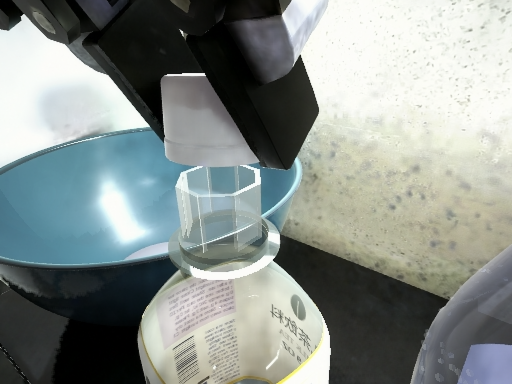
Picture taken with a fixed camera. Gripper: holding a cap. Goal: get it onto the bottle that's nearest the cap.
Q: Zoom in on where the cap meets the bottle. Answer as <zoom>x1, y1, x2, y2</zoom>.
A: <zoom>160, 50, 310, 200</zoom>
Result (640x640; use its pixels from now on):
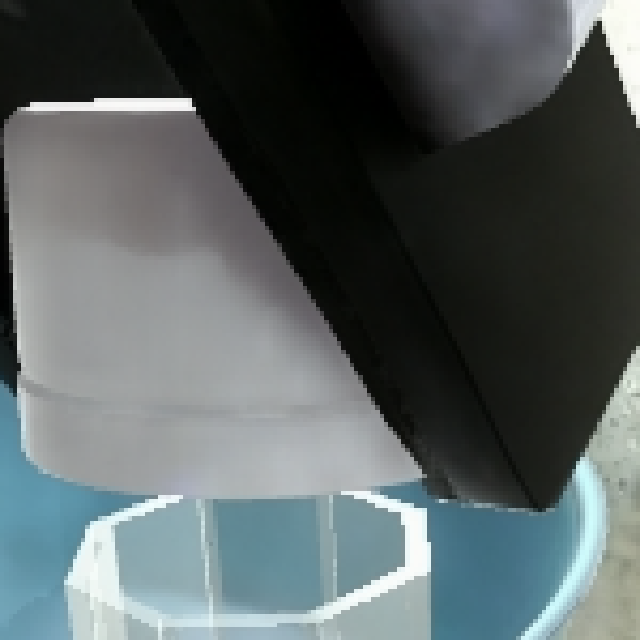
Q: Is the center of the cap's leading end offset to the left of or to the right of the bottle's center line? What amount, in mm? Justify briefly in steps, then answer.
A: Leading end at [263, 438], bottle at [252, 544]
Gap along the axis ≈ 6.5 mm
Pushed straight on, it lands at [270, 533]
Its miss has a component of 18.7 px right
Scale that way ≈ 15.66 px/mm
Offset = 18.7 / 15.66 = 1.2 mm
Final answer: Right, 1.2 mm
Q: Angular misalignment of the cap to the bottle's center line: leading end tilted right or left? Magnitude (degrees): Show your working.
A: Leading end at [263, 438]
10 mm back along its center line: [256, 276]
If it were straight, that would be at [252, 279]
The difference has a component of 5.1 px right
At about 16.71 px/mm, that's 5.1 / 16.71 = 0.3 mm
Its upper end leans asin(0.3 / 10) = 2° that way, so its leading end points left
Final answer: Left, 2 deg
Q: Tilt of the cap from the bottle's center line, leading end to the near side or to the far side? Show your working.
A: Leading end at [263, 438]
10 mm back along its center line: [256, 276]
If it were straight, that would be at [252, 279]
The difference has a component of 4.4 px to the far side
At about 4.04 px/mm, that's 4.4 / 4.04 = 1.1 mm
Its upper end leans asin(1.1 / 10) = 6° that way, so its leading end points to the near side
Final answer: Near side
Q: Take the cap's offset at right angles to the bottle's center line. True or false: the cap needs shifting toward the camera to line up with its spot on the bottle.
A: True
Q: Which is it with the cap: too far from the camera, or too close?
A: Too far from the camera, 1.5 mm.
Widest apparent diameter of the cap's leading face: 472 px
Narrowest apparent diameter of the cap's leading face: 110 px
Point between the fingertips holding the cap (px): [345, 351]
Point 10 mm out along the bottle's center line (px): [240, 394]
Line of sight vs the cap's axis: 77 deg
